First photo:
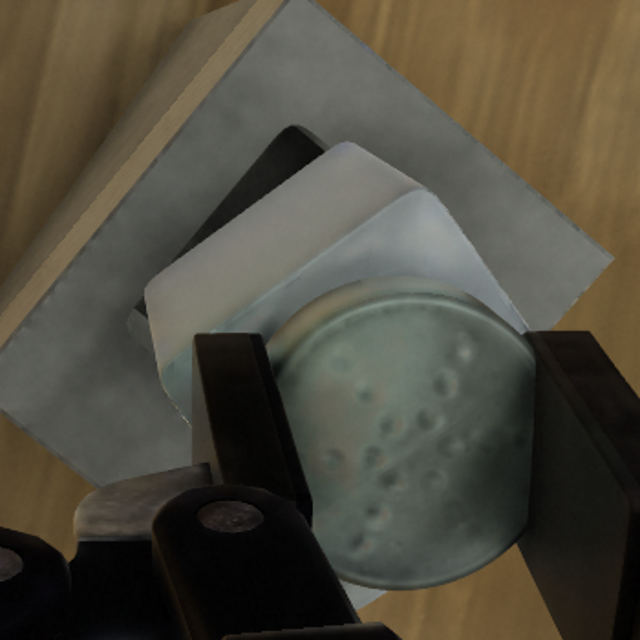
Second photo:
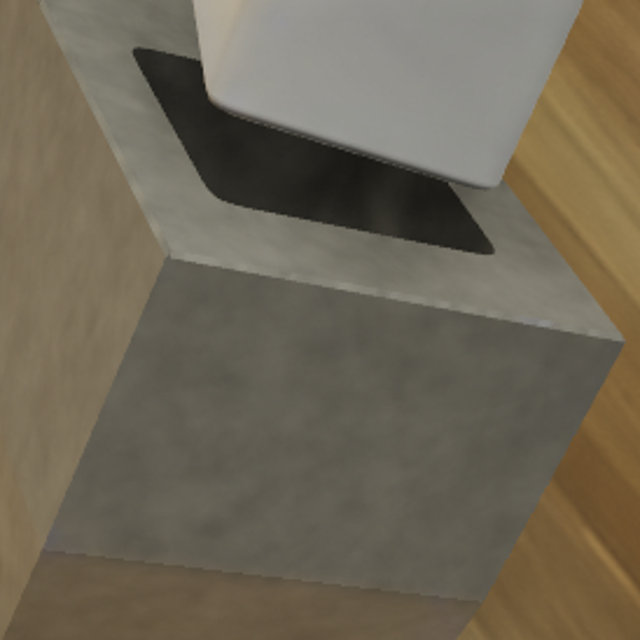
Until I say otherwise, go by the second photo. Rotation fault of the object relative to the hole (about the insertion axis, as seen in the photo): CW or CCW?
CW
